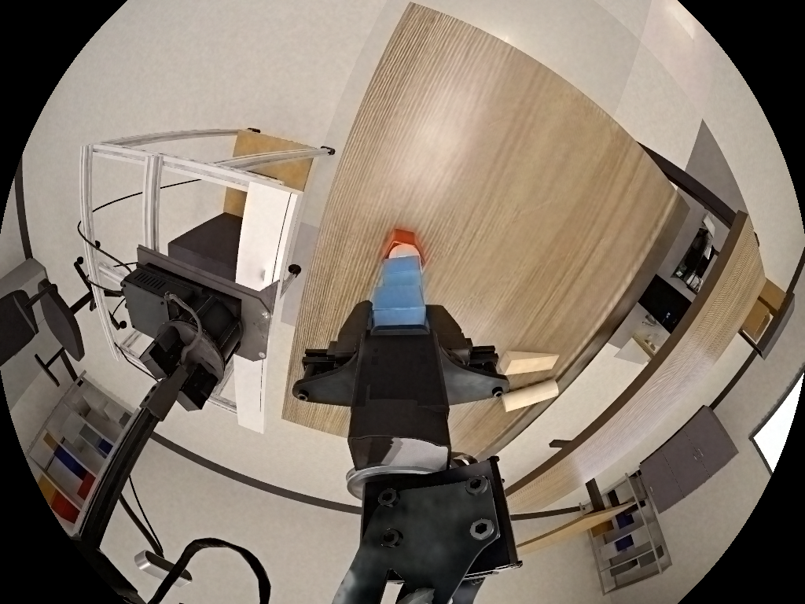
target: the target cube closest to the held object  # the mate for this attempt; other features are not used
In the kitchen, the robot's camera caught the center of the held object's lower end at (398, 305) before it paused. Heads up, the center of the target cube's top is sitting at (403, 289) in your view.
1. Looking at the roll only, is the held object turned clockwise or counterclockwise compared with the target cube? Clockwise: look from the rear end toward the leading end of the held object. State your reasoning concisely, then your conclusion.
Across its leading end, its midline runs from (375, 306) to (420, 305)
Matched to the target cube, that would run from (375, 308) to (420, 302)
So it's rolled about 7° clockwise
Final answer: Clockwise

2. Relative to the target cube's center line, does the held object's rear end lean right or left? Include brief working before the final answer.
Leading end at (398, 305)
20 mm back along its center line: (399, 322)
If it were straight, that would be at (397, 323)
The difference has a component of 1.9 px right
At about 1.67 px/mm, that's 1.9 / 1.67 = 1.1 mm
Its rear end leans asin(1.1 / 20) = 3° that way, so its leading end points left
Final answer: Right

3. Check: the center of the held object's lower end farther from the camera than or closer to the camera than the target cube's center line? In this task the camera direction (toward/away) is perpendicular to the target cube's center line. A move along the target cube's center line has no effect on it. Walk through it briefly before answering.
Leading end at (398, 305), target cube at (403, 289)
Gap along the axis ≈ 24.8 mm
Pushed straight on, it lands at (398, 288)
Its miss has a component of 1.8 px closer to the camera
Scale that way ≈ 1.19 px/mm
Offset = 1.8 / 1.19 = 1.5 mm
Final answer: Closer

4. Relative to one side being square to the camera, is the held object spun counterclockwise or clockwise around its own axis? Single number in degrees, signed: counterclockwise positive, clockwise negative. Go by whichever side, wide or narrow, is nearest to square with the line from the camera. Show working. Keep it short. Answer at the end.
Across its leading end, its midline runs from (375, 306) to (420, 305)
Square to the camera, that would run from (375, 307) to (420, 304)
So it's rolled about 2° clockwise
Final answer: -2
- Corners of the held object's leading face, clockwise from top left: (374, 286), (421, 284), (420, 324), (376, 325)
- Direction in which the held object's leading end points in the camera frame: [-0.05, -0.48, 0.87]
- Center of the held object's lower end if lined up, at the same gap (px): (403, 307)
